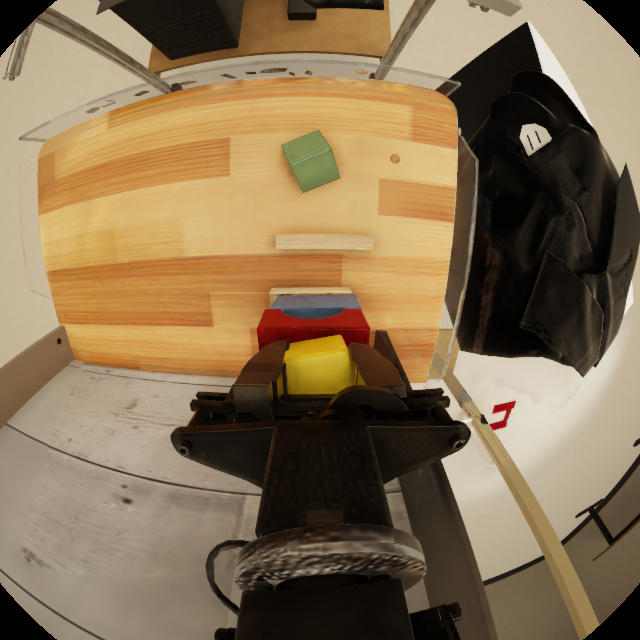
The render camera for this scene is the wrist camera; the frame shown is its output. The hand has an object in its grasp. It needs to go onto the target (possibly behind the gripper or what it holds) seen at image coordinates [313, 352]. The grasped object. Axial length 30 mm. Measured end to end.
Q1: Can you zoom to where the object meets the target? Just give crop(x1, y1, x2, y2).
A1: crop(200, 250, 430, 480)
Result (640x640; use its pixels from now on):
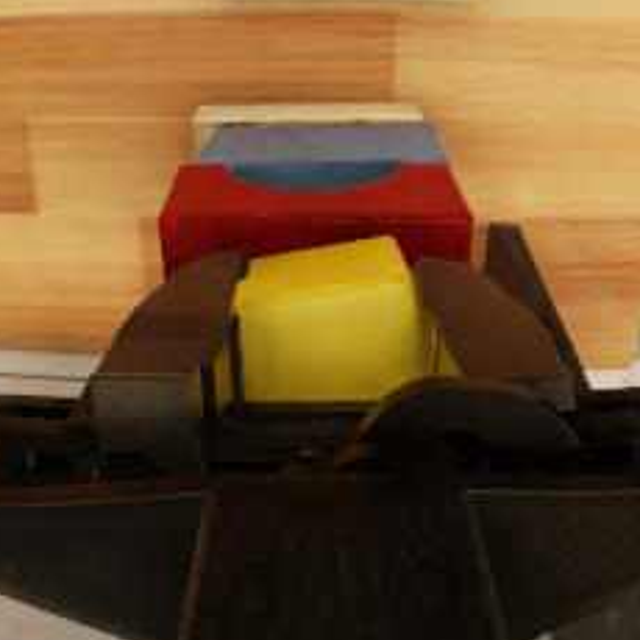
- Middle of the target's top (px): [316, 285]
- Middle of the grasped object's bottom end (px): [330, 320]
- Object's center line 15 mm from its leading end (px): [332, 345]
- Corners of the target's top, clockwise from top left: [156, 216], [475, 213], [464, 345], [170, 349]
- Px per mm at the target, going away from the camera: 4.4
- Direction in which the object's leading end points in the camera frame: [-0.02, -0.13, 0.99]
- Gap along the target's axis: 0.0071 m
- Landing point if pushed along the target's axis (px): [330, 302]

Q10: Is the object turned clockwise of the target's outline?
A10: No.

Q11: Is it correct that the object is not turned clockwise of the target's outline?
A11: Yes

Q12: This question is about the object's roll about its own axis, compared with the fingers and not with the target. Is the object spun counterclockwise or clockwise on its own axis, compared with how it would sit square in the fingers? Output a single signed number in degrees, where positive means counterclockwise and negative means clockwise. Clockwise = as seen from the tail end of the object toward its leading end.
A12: +9

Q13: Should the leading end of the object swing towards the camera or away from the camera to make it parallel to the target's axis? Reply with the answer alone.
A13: Towards

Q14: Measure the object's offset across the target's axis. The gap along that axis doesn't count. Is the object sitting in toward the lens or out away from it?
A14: out

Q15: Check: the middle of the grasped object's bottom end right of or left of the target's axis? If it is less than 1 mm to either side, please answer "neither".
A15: Right

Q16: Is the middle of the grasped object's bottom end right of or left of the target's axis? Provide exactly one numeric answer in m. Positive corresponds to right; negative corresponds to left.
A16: +0.0025
